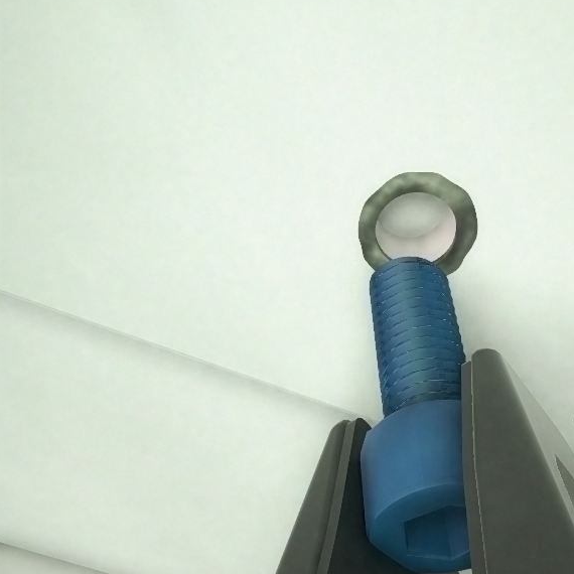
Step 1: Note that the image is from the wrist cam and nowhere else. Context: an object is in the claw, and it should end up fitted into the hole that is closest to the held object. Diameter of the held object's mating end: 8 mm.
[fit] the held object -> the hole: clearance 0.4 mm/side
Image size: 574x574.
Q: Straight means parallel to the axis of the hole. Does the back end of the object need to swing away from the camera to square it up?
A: No
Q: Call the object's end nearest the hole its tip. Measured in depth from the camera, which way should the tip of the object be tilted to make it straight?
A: Away from the camera
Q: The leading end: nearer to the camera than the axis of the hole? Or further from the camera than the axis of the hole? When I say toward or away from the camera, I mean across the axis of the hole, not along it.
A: further
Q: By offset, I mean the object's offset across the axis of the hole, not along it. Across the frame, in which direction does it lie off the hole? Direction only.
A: left
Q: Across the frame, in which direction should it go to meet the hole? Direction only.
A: right
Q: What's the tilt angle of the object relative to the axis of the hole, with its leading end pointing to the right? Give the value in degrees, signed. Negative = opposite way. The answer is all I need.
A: 0
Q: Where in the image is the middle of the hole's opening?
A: (416,231)
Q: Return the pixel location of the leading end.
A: (408,285)
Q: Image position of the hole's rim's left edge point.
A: (375,239)
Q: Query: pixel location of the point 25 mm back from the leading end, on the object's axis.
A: (443,495)
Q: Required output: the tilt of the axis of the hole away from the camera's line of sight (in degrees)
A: 21°
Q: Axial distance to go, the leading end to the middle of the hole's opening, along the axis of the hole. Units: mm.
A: 7.6 mm
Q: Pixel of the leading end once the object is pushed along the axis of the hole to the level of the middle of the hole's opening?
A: (403,257)
